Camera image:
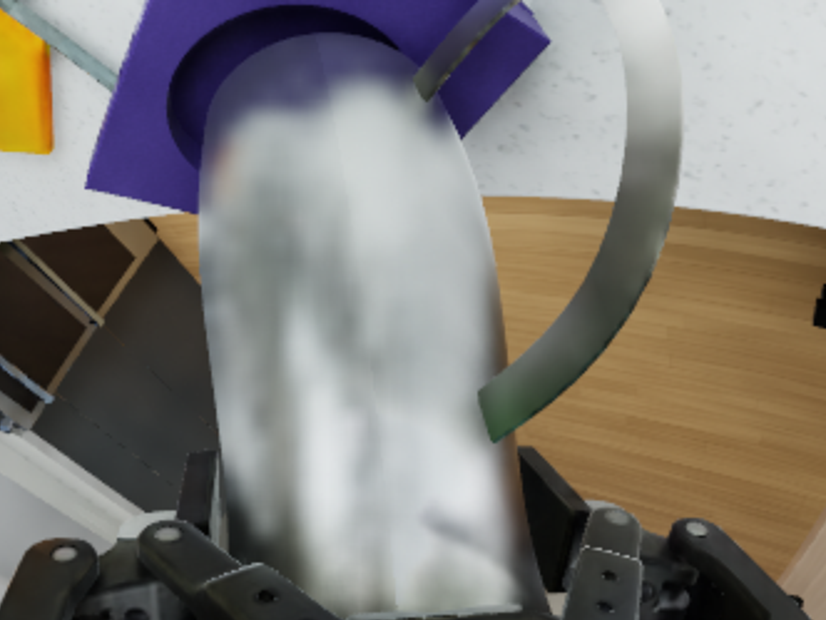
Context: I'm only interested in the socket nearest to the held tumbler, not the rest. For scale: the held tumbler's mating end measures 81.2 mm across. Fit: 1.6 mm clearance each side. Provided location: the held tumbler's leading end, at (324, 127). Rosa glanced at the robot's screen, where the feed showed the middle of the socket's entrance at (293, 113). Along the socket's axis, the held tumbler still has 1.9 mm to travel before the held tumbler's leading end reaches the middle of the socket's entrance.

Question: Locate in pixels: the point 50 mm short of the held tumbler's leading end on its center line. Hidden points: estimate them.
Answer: (341, 232)
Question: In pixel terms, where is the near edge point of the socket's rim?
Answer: (273, 5)
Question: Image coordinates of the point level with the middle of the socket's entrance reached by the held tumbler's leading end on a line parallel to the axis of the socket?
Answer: (323, 123)
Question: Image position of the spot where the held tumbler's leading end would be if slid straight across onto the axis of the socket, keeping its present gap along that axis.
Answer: (294, 116)
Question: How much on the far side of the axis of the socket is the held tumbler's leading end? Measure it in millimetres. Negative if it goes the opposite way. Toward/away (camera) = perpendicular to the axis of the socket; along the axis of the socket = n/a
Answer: +6.0
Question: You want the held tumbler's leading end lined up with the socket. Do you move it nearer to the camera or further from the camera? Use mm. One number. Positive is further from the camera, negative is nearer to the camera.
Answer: -6.0
